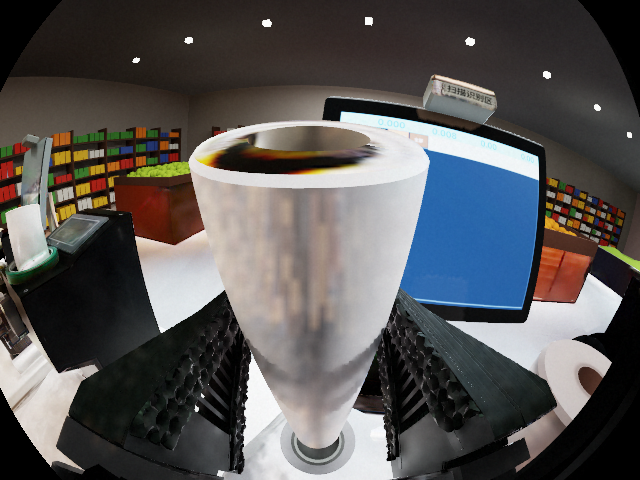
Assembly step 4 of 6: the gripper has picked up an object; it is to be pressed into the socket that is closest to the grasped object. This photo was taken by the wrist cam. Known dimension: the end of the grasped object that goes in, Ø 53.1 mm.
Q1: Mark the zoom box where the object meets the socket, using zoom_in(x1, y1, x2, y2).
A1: zoom_in(240, 350, 370, 480)
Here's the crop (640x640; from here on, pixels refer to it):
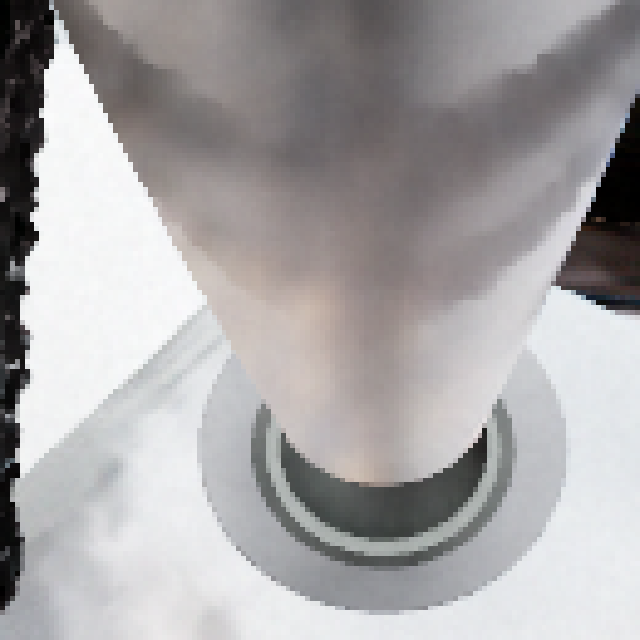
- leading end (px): [381, 384]
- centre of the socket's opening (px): [383, 450]
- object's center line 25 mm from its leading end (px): [380, 366]
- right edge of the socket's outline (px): [501, 448]
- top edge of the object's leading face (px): [382, 285]
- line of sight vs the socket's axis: 2 deg
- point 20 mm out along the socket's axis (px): [382, 453]
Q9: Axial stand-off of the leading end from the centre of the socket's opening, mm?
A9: Hard to tell when looking along the axis: about 0 to 18 mm. A side view would help.
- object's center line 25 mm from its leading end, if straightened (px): [381, 382]
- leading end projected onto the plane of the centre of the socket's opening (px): [381, 384]
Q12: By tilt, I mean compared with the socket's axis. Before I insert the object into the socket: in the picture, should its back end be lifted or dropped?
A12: Dropped
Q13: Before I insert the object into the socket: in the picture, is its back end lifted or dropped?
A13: Lifted
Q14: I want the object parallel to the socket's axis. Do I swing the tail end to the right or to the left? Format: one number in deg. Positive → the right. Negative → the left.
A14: 0
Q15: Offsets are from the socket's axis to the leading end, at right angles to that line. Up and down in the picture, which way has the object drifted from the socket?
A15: Up
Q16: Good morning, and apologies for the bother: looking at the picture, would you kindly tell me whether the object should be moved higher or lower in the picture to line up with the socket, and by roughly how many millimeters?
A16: Lower, by 18 mm
